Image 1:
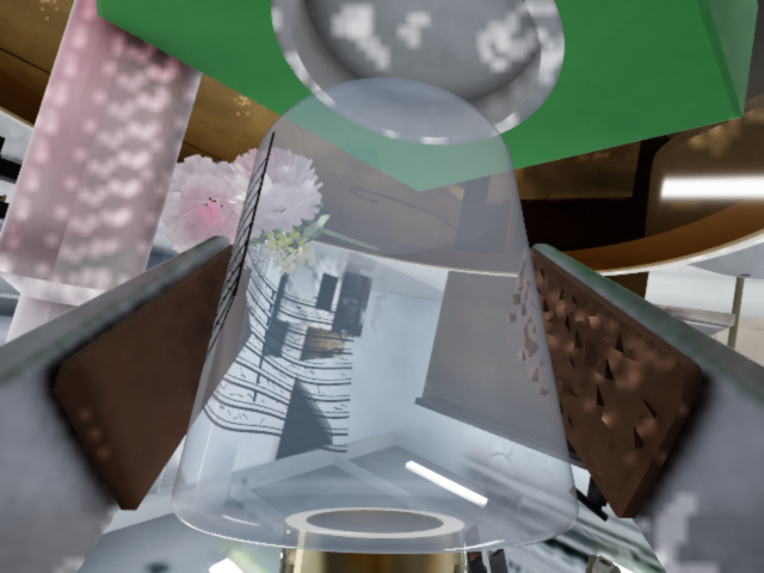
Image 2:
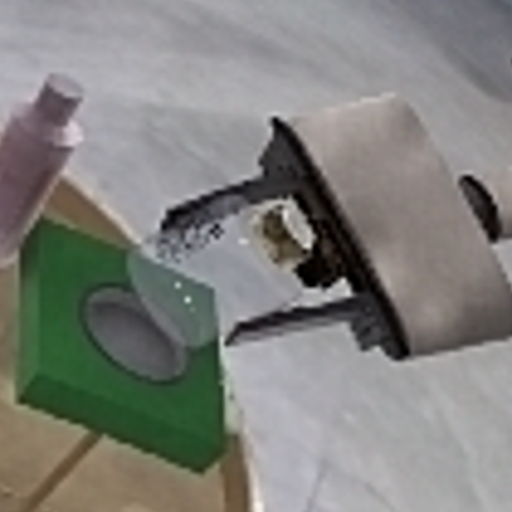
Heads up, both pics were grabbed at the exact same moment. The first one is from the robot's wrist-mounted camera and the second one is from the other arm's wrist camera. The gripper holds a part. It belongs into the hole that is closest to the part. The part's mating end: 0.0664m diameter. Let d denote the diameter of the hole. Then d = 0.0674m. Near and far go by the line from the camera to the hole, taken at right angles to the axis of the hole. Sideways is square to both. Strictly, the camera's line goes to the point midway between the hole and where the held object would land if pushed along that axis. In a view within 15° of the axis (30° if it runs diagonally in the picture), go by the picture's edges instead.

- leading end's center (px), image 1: [383, 190]
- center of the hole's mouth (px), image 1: [410, 70]
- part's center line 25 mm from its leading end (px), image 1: [381, 270]
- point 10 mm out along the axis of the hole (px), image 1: [403, 103]
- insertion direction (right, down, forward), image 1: [0.22, -0.97, 0.09]
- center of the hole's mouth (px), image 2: [137, 332]
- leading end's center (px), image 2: [163, 299]
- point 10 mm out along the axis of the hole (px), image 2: [144, 323]
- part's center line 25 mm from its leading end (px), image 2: [197, 281]
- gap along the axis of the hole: 35.4 mm
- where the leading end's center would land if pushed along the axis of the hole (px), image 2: [136, 333]
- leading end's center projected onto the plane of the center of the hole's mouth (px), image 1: [411, 72]
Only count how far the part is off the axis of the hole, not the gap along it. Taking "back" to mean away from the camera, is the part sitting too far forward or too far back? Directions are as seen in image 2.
too far forward
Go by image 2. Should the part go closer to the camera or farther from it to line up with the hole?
Farther
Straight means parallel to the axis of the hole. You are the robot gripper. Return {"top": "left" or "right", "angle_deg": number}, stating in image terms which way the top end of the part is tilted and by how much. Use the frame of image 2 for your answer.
{"top": "right", "angle_deg": 19}
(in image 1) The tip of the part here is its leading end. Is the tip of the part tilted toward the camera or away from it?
away
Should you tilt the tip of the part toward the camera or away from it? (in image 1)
toward
